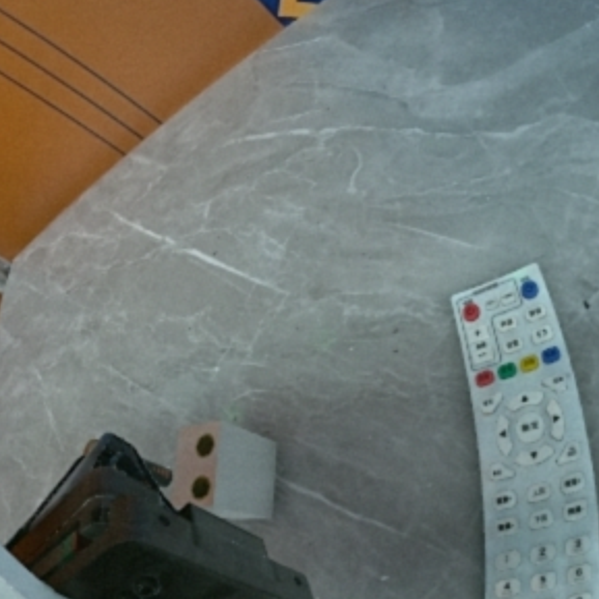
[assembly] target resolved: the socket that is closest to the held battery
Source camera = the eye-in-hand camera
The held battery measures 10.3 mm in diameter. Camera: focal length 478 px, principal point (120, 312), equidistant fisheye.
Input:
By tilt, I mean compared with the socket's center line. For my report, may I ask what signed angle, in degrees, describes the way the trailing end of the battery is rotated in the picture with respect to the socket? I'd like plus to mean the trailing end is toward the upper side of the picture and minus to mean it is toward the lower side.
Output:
+3.1°

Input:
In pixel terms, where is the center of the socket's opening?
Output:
(200, 487)

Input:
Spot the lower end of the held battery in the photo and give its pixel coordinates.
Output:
(166, 478)

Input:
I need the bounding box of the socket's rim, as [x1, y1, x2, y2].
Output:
[192, 477, 209, 498]

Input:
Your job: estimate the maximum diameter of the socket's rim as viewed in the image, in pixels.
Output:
22 px

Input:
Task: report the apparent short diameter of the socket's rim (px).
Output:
16 px

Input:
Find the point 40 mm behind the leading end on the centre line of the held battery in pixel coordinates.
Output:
(96, 452)

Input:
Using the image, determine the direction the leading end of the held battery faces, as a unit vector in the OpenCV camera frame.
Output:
[0.77, 0.45, 0.45]

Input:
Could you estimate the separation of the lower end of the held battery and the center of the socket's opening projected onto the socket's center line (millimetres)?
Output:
23.8 mm

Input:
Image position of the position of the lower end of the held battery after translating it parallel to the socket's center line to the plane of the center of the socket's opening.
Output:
(200, 487)

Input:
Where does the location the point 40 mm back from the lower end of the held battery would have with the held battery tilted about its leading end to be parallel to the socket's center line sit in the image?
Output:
(96, 458)

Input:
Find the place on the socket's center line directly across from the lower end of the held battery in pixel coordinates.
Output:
(166, 478)
